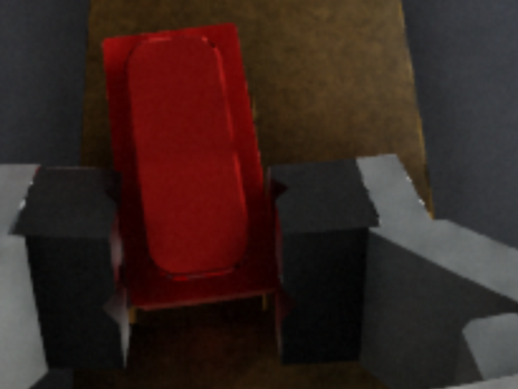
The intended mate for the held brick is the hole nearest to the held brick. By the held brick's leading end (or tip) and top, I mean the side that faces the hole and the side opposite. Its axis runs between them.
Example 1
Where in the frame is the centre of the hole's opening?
[194, 204]
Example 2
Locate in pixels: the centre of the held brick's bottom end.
[190, 176]
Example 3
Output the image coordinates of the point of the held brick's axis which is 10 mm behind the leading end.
[186, 159]
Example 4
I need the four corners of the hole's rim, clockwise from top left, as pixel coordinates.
[130, 93], [254, 90], [266, 322], [126, 324]
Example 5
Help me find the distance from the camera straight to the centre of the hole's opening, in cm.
10.8 cm
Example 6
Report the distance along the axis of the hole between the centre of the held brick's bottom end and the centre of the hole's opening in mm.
Unclear from nearly end-on: about 7 to 19 mm. A look from the side would settle it.
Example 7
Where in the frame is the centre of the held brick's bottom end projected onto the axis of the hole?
[189, 183]
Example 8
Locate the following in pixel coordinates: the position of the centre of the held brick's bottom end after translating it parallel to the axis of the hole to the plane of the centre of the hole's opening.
[194, 198]
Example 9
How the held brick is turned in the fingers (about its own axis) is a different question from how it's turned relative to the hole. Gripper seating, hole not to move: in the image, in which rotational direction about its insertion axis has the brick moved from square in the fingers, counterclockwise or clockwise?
Counterclockwise
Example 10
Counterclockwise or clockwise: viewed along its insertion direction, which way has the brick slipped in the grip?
It has slipped counterclockwise in the grip.
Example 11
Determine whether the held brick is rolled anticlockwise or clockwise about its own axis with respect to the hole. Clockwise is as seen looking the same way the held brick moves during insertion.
Anticlockwise
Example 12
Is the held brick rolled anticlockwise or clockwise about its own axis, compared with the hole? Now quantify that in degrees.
Anticlockwise, 7°
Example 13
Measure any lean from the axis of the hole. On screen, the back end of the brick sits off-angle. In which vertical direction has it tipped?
Down
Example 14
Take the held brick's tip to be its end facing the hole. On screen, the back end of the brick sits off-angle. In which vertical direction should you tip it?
Up
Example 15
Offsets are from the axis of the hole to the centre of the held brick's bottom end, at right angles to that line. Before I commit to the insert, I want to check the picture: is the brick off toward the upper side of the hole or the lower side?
It's off toward the upper side in the picture.
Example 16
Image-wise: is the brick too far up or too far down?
Too far up
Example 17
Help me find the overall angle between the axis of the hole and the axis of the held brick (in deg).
4°
